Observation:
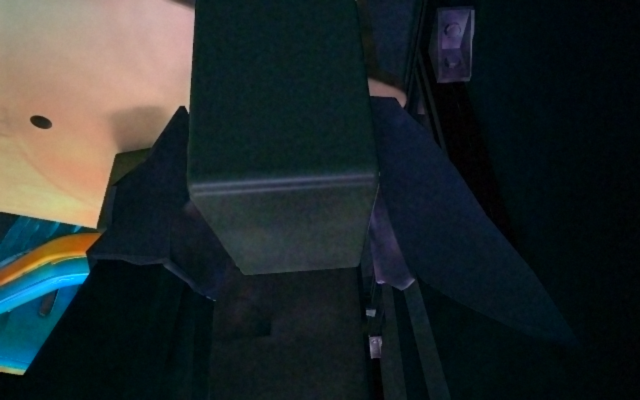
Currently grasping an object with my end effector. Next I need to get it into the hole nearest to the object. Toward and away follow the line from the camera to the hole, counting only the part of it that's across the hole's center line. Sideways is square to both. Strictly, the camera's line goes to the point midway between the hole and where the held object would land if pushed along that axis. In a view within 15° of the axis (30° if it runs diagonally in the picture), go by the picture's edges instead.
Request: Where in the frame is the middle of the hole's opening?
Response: [232, 269]

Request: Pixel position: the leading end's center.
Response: [296, 182]

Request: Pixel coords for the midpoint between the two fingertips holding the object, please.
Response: [289, 116]

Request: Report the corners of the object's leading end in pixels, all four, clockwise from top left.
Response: [243, 108], [340, 102], [358, 268], [243, 277]

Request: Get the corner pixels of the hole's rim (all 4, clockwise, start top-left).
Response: [199, 215], [273, 205], [271, 335], [183, 344]

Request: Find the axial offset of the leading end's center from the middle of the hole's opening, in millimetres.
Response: 36.7 mm

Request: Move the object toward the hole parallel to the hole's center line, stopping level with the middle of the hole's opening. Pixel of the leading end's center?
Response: [325, 259]

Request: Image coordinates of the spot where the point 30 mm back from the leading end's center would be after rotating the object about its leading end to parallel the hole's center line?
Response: [252, 63]

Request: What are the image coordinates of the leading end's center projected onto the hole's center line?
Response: [173, 197]

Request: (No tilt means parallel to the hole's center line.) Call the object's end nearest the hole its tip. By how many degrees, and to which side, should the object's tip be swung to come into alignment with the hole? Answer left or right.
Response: 3 degrees, right

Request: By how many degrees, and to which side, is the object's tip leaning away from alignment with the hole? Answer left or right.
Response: 3 degrees, left

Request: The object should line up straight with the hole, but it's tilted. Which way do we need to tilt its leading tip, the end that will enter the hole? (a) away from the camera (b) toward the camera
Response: b

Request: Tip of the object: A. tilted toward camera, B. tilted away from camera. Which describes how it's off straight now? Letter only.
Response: B

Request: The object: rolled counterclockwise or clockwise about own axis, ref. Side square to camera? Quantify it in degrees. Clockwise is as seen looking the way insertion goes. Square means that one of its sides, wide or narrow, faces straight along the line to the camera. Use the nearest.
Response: Clockwise, 4 degrees

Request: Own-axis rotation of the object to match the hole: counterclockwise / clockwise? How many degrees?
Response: 0 degrees

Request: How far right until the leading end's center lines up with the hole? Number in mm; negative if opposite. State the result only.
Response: -22.9

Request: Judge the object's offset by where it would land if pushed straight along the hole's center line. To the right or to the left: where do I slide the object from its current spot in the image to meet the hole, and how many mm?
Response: To the left, 22.9 mm
